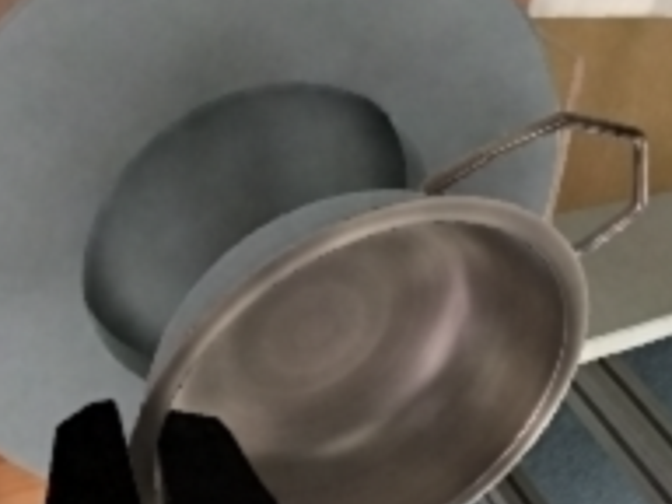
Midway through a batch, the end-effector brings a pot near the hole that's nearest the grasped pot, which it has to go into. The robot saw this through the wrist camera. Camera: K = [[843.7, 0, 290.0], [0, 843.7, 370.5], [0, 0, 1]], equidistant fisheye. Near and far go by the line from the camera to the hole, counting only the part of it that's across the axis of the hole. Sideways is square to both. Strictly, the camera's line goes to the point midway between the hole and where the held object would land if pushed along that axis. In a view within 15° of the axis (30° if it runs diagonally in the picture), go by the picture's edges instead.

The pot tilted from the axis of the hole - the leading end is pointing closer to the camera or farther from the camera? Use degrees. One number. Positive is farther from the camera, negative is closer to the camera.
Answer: 0.1
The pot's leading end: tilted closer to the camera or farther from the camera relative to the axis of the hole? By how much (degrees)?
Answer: 0.1 deg farther
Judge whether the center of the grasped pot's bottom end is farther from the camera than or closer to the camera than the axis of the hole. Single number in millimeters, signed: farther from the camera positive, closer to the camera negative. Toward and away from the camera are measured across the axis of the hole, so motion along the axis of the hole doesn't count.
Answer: 11.4
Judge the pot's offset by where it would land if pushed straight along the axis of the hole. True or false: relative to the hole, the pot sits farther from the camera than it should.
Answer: True
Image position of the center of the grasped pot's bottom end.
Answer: (313, 328)
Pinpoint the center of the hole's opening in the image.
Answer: (266, 255)
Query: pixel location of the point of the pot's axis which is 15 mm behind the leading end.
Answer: (345, 374)
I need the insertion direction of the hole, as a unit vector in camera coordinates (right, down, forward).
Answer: [-0.38, -0.65, 0.66]
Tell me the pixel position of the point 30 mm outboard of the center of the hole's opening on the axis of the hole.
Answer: (326, 345)
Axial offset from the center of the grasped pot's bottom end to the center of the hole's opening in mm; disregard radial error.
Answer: 13.9 mm
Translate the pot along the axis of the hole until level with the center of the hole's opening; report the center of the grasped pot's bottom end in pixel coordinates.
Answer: (287, 289)
